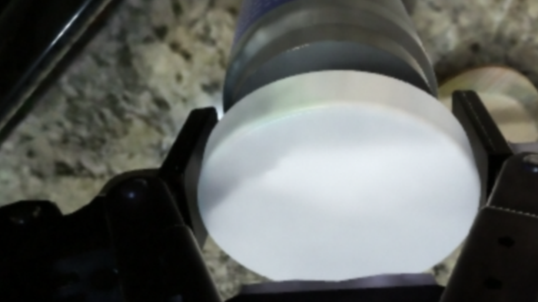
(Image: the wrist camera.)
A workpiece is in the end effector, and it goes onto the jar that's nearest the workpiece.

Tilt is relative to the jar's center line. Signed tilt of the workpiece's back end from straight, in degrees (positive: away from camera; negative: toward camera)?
+7.8°

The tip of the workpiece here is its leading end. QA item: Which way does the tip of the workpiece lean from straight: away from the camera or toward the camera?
The tip leans 7.8° toward the camera.

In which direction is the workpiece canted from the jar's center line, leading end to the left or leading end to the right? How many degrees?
right, 3.2°

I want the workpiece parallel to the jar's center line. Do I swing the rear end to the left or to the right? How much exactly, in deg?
right, 3.2°

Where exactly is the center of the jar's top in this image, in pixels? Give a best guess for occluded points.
[334, 139]

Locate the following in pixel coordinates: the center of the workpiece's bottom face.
[338, 178]

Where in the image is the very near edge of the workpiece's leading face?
[327, 68]

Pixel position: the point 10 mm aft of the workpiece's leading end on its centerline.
[339, 210]

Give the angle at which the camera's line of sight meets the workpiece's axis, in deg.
47.2°

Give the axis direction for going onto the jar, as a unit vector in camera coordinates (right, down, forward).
[-0.06, -0.51, 0.86]

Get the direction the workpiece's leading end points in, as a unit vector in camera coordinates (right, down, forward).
[-0.01, -0.63, 0.78]

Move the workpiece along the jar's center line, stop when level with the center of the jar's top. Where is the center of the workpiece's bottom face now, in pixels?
[335, 140]
